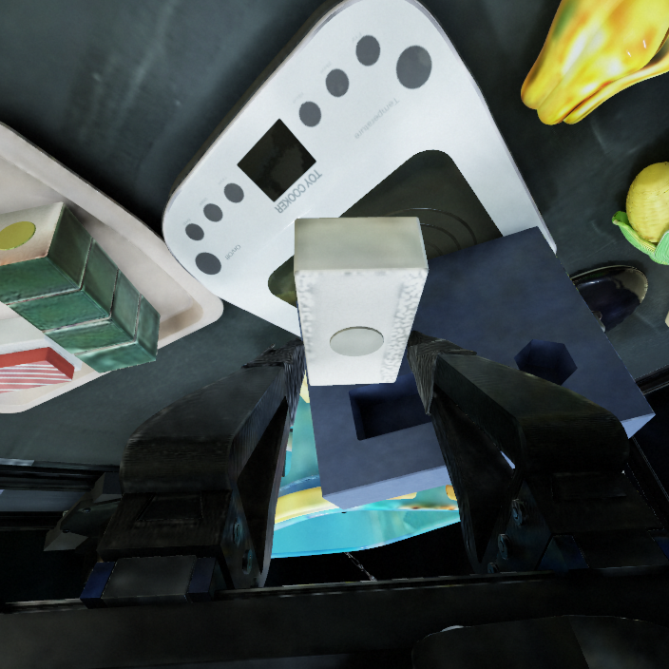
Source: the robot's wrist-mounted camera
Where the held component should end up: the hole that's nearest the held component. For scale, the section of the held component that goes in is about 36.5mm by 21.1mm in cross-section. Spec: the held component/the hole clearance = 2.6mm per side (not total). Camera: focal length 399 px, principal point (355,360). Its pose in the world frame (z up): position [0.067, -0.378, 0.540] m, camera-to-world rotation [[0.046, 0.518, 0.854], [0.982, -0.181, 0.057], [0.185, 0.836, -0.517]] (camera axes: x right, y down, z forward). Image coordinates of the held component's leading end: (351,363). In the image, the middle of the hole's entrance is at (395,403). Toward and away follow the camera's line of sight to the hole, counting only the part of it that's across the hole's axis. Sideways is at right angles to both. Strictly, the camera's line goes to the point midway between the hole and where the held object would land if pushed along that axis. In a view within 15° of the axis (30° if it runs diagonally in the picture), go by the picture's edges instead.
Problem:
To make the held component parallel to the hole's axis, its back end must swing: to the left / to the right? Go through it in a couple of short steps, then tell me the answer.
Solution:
Leading end at (351,363)
50 mm back along its center line: (356,290)
If it were straight, that would be at (313,292)
The difference has a component of 39.3 px to the right
At about 3.06 px/mm, that's 39.3 / 3.06 = 12.8 mm
Its back end leans asin(12.8 / 50) = 15° that way, so its leading end points to the left
Final answer: Left

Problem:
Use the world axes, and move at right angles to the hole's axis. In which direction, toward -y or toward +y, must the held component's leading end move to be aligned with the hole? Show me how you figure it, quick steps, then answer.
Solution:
Move to the right ≈ 10.1 mm, along [-0.19, 0.96, -0.18]
Move further from the camera ≈ -15.1 mm, along [0.04, -0.18, -0.98]
y: 10.1 × 0.96 + -15.1 × -0.18 = 12.4 mm
Final answer: +y

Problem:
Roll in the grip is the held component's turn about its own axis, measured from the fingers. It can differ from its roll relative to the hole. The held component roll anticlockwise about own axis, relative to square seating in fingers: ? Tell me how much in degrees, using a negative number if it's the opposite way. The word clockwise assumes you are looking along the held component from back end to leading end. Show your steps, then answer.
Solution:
Across its leading end, its midline runs from (309,364) to (393,361)
Square in the fingers, that would run from (309,363) to (393,362)
So it's rolled about 1° anticlockwise
Final answer: 1

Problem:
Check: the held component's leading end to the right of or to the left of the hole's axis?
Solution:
Left

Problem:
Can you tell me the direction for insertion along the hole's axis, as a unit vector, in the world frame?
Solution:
[0.98, 0.20, 0.00]

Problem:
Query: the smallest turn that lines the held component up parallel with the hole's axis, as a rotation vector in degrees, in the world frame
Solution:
[1, -3, 16]

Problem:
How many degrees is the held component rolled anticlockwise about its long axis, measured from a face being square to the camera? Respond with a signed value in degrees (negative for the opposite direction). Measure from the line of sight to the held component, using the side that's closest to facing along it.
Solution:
7

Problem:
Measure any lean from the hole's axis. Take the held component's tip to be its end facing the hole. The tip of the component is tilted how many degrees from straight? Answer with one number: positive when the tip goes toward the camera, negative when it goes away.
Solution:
-6°

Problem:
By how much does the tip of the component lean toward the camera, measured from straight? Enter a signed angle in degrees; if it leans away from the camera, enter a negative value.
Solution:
-6°

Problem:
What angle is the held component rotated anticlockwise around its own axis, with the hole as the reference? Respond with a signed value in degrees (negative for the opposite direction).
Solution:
-7

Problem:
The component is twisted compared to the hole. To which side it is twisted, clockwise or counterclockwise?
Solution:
Clockwise

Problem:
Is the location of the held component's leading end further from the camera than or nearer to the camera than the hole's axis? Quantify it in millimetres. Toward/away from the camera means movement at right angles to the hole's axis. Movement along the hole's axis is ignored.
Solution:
15.1 mm further

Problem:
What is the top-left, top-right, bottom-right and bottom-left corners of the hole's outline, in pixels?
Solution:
(348,390), (431,367), (447,417), (357,441)

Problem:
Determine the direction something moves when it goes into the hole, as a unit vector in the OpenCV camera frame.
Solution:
[0.24, 0.47, 0.85]

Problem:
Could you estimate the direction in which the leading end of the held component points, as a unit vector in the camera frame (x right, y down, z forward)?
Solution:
[-0.04, 0.48, 0.88]

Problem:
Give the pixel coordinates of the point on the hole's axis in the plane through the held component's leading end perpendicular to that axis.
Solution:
(386,380)

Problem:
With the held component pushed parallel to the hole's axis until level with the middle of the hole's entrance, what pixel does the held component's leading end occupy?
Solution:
(363,386)

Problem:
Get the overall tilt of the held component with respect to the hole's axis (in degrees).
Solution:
16
